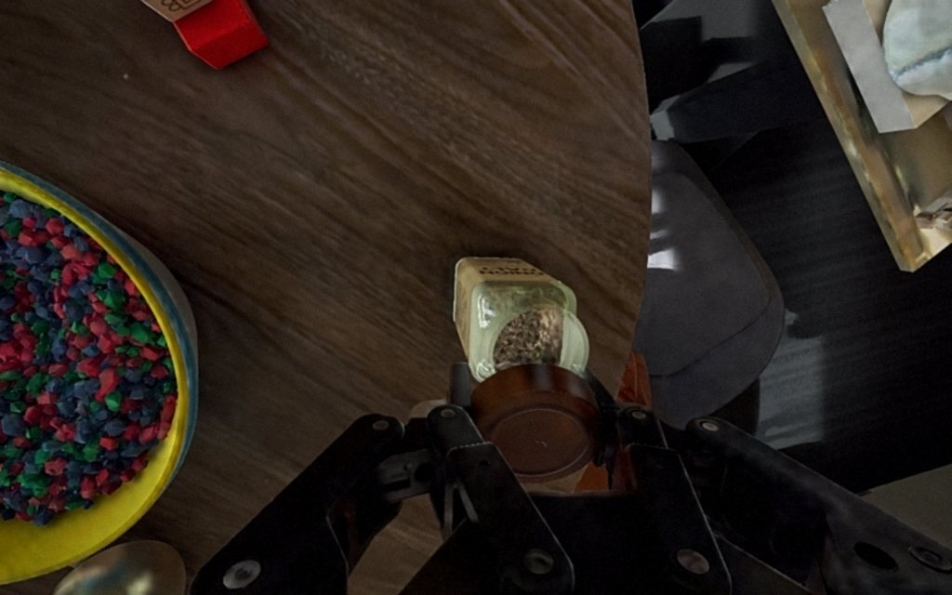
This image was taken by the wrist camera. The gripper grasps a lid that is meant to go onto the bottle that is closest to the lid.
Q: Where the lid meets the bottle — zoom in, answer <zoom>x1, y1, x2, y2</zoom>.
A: <zoom>330, 220, 660, 550</zoom>
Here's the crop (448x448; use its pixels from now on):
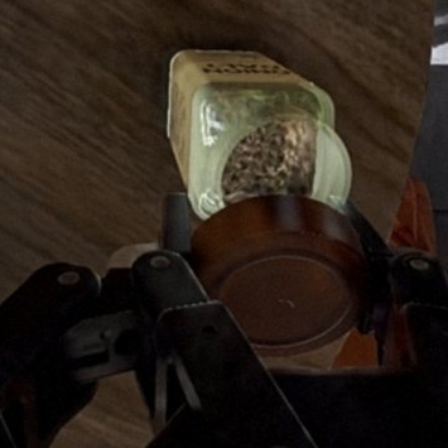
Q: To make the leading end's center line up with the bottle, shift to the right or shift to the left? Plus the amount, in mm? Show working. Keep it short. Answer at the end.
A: Leading end at (272, 262), bottle at (283, 182)
Gap along the axis ≈ 13.7 mm
Pushed straight on, it lands at (258, 237)
Its miss has a component of 23.6 px to the left
Scale that way ≈ 3.57 px/mm
Offset = 23.6 / 3.57 = 6.6 mm
So: right, 6.6 mm
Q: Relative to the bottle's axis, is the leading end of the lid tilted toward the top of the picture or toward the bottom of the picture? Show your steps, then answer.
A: Leading end at (272, 262)
10 mm back along its center line: (278, 294)
If it were straight, that would be at (283, 283)
The difference has a component of 11.9 px toward the bottom of the picture
At about 3.8 px/mm, that's 11.9 / 3.8 = 3.1 mm
Its tail end leans asin(3.1 / 10) = 18° that way, so its leading end points toward the top of the picture
So: up
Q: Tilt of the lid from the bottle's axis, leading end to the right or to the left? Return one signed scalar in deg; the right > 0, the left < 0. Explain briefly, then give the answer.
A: Leading end at (272, 262)
10 mm back along its center line: (278, 294)
If it were straight, that would be at (283, 283)
The difference has a component of 4.1 px to the left
At about 4.11 px/mm, that's 4.1 / 4.11 = 1.0 mm
Its tail end leans asin(1.0 / 10) = 6° that way, so its leading end points to the right
So: 6
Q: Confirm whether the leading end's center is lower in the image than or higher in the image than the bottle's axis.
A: lower
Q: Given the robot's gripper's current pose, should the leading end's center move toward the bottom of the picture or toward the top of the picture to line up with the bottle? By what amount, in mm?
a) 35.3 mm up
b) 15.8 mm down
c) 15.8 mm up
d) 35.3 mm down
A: c
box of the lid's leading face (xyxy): [183, 193, 360, 320]
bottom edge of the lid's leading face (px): (265, 320)
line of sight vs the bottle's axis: 27°
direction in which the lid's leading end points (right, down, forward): [-0.04, -0.53, 0.85]
